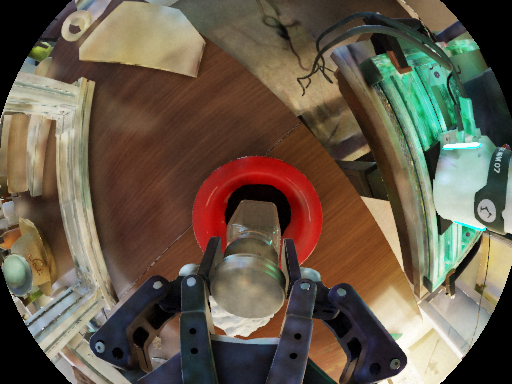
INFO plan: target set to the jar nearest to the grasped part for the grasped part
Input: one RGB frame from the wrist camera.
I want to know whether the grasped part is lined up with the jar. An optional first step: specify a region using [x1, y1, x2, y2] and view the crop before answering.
[190, 200, 330, 340]
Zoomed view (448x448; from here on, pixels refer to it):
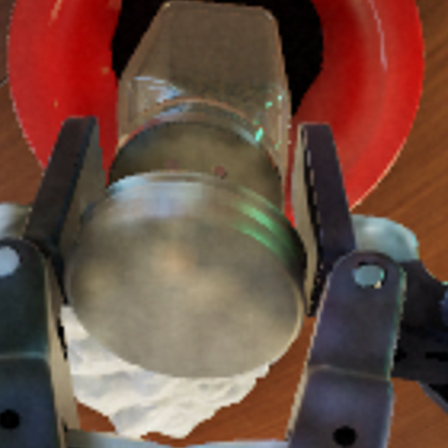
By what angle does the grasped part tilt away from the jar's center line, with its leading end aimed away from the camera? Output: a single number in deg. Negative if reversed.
-6
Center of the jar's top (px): [195, 206]
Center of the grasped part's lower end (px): [190, 266]
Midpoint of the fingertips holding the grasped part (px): [197, 147]
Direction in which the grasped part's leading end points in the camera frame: [0.04, -0.26, 0.97]
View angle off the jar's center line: 32 degrees
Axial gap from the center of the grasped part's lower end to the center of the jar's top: 23 mm
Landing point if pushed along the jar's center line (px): [197, 207]
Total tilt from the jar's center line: 6 degrees
